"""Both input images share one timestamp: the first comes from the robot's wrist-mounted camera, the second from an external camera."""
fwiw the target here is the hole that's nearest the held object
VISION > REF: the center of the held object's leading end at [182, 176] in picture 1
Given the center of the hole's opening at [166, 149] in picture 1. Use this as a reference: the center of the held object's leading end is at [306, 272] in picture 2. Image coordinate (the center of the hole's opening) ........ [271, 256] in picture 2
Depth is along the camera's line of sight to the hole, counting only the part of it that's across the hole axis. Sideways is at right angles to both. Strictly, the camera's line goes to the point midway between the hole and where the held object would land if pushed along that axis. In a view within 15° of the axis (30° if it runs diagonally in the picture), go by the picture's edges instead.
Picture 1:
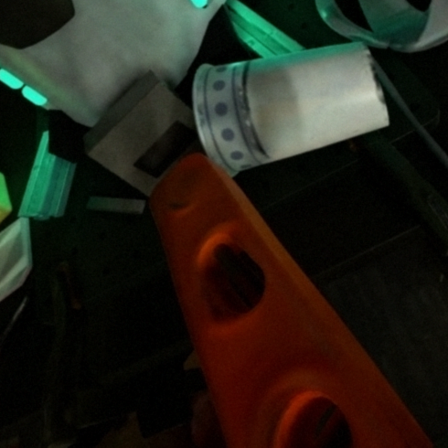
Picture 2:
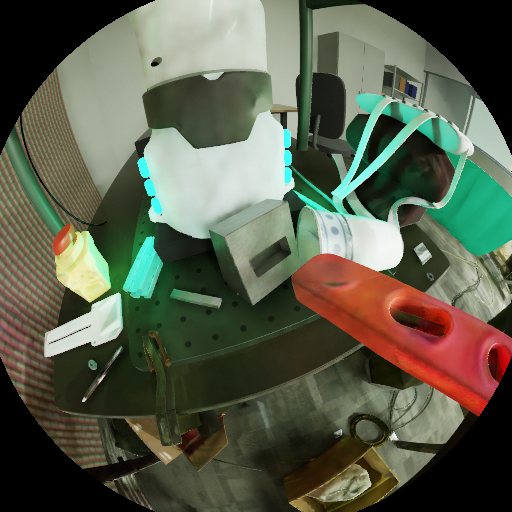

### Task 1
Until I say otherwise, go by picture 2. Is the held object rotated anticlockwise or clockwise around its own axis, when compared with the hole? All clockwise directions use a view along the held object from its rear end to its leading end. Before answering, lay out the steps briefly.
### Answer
Across its leading end, its midline runs from [292, 283] to [318, 262]
Matched to the hole, that would run from [292, 283] to [318, 261]
So it's rolled about 2° clockwise
So: clockwise
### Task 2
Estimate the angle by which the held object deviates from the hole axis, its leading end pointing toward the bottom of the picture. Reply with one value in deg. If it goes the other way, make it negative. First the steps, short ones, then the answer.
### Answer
Leading end at [306, 272]
50 mm back along its center line: [374, 307]
If it were straight, that would be at [375, 305]
The difference has a component of 2.4 px toward the bottom of the picture
At about 1.91 px/mm, that's 2.4 / 1.91 = 1.3 mm
Its rear end leans asin(1.3 / 50) = 1° that way, so its leading end points toward the top of the picture
So: -1
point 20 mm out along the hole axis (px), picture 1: [175, 165]
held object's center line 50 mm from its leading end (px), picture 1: [214, 238]
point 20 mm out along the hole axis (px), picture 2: [290, 265]
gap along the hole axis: 34.9 mm
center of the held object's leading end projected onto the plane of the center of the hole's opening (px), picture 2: [272, 255]
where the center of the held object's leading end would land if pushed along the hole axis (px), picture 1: [166, 148]
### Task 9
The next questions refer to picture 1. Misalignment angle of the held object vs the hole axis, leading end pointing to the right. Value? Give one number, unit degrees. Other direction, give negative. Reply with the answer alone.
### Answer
1
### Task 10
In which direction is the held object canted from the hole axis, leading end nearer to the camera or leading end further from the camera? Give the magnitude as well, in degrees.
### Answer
nearer, 1°
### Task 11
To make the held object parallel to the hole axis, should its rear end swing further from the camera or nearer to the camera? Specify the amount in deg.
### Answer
nearer, 1°
